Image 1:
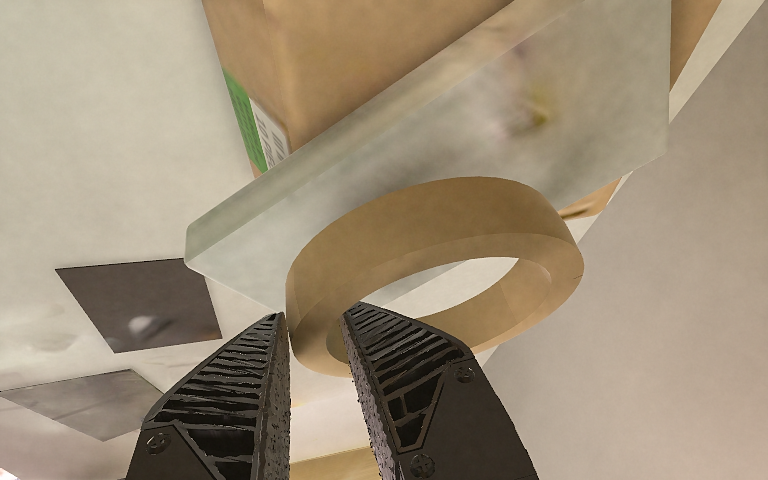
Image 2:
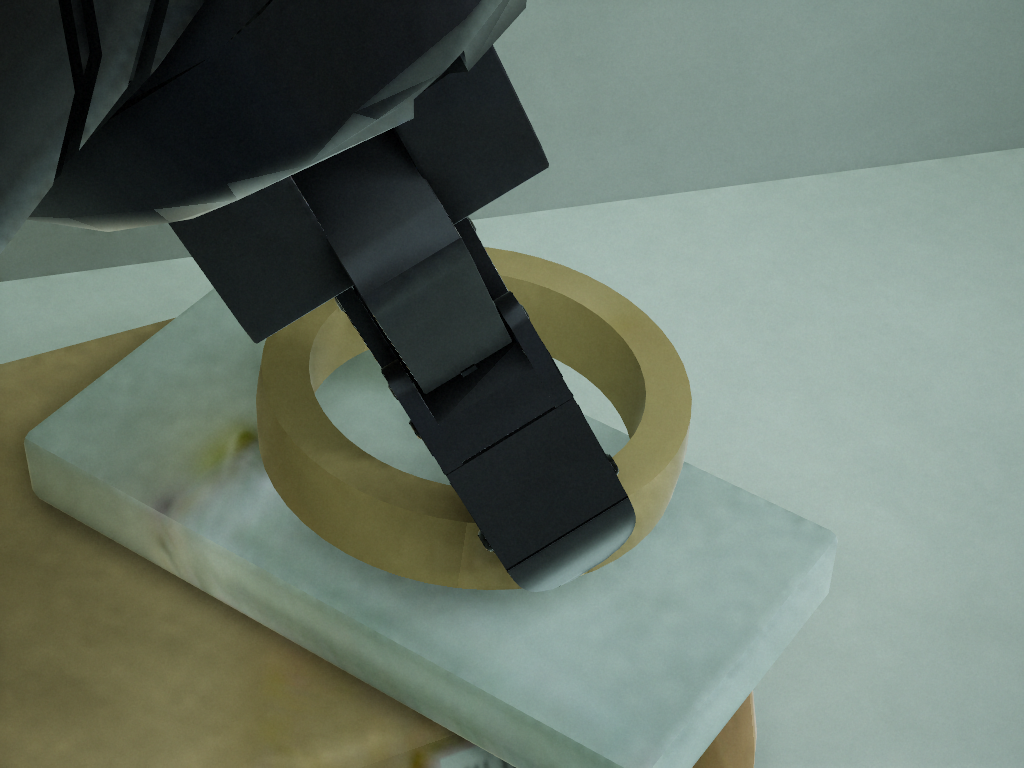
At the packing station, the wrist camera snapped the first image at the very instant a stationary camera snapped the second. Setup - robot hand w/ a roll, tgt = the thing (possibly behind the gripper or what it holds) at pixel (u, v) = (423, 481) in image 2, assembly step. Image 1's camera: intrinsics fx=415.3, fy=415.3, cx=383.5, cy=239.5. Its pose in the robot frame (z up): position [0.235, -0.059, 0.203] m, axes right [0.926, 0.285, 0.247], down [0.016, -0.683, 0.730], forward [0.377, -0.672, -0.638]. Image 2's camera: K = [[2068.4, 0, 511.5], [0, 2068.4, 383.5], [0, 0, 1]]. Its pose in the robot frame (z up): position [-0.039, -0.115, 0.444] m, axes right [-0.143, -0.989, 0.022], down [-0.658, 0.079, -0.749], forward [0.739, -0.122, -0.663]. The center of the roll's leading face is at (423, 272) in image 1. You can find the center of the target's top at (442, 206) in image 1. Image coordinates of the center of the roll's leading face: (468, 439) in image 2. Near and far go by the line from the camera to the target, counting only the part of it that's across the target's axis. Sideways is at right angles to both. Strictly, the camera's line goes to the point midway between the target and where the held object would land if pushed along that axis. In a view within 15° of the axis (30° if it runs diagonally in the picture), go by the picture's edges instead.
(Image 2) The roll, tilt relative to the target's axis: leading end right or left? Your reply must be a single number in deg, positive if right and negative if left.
-6
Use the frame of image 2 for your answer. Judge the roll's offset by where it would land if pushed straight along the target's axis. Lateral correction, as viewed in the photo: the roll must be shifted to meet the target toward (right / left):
Left
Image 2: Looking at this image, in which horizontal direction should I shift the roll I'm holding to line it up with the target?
To the left.
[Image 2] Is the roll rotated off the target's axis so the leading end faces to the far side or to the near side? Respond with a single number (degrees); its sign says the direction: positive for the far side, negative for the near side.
-1
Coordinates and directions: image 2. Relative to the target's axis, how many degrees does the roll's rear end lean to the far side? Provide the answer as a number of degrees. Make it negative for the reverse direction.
1
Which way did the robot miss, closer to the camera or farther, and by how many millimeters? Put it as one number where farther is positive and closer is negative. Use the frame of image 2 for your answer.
-13 mm
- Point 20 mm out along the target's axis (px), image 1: (461, 243)
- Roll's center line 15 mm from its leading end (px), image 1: (435, 309)
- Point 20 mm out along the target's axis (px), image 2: (422, 420)
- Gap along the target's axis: 26 mm
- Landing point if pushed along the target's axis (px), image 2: (468, 518)
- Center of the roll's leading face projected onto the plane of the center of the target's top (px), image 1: (403, 221)
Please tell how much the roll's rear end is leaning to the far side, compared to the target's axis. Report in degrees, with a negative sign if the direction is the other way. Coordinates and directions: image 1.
5
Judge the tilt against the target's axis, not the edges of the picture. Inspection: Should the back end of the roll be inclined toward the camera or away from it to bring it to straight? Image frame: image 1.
The back end should be inclined 5° toward the camera.
